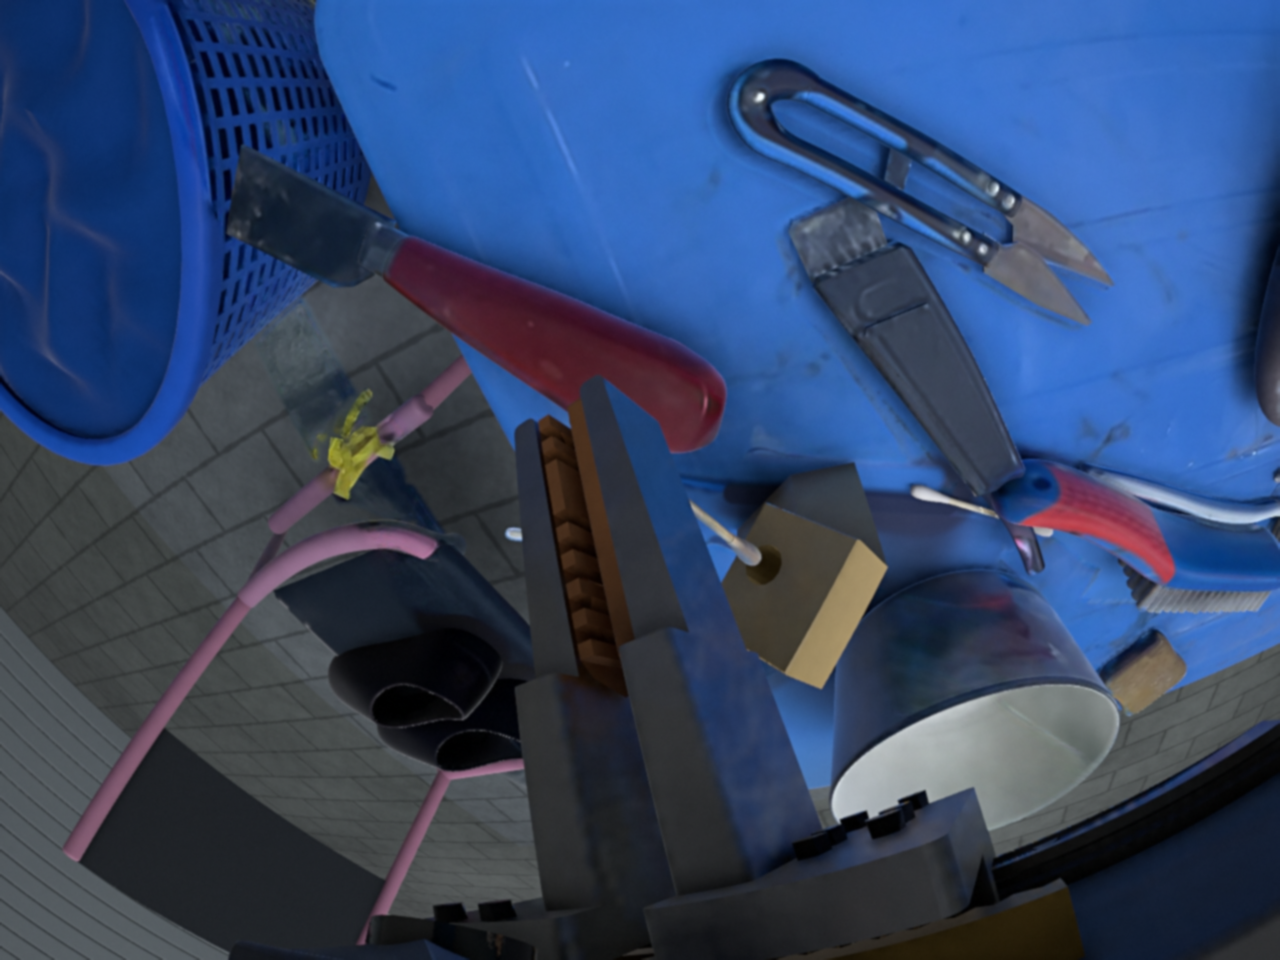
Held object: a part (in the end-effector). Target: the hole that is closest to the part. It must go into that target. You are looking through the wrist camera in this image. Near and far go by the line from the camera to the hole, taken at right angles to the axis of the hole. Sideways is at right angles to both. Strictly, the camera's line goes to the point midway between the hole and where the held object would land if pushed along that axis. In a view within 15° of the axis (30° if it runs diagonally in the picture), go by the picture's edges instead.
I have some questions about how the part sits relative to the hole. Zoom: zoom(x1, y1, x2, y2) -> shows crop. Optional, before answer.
zoom(650, 480, 820, 650)
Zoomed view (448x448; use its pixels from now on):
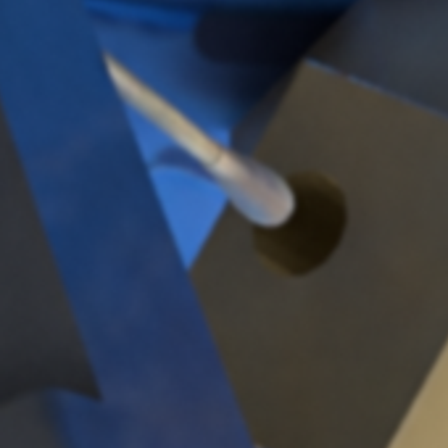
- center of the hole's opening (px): [299, 223]
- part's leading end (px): [278, 209]
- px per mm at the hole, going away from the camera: 8.5
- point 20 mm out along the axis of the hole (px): [182, 145]
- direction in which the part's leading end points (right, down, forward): [0.53, 0.41, 0.74]
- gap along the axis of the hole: 7.0 mm
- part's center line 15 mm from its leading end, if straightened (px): [187, 147]
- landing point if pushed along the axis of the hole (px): [316, 234]
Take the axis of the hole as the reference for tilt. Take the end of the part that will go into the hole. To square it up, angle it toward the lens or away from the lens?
Toward the lens
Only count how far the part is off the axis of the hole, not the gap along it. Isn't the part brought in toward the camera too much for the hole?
Yes
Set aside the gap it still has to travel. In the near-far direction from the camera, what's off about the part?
It's too near the camera.
